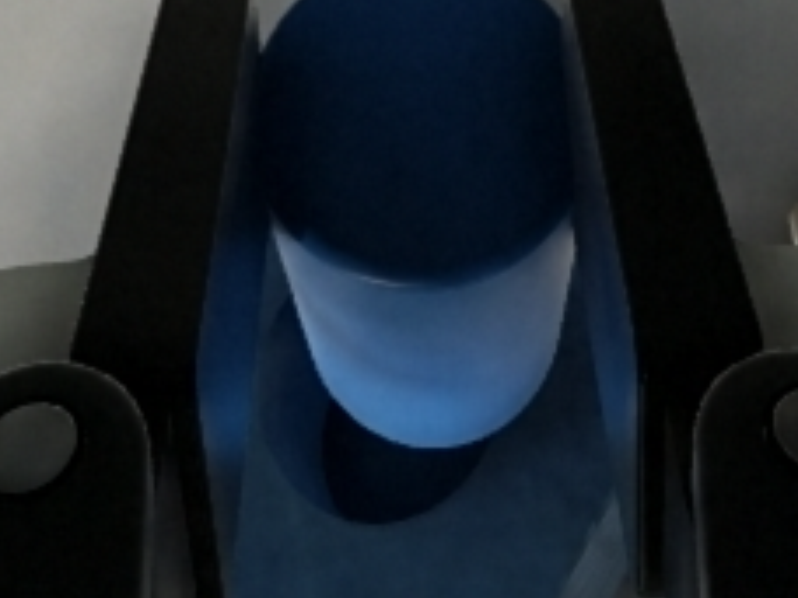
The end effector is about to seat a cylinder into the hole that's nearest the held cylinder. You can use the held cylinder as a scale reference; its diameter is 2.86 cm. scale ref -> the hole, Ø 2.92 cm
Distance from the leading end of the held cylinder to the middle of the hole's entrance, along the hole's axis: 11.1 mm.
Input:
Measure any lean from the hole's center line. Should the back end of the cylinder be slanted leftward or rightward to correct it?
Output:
It should be slanted leftward.

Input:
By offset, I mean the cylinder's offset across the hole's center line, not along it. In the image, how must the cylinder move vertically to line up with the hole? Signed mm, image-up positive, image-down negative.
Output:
-4.4 mm

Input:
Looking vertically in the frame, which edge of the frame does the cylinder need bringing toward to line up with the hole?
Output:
The bottom edge
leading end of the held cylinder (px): (432, 304)
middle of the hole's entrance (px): (379, 375)
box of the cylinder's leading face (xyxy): [306, 174, 560, 450]
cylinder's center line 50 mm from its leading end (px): (421, 135)
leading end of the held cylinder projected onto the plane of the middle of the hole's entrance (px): (448, 330)
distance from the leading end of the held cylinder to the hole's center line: 9.4 mm
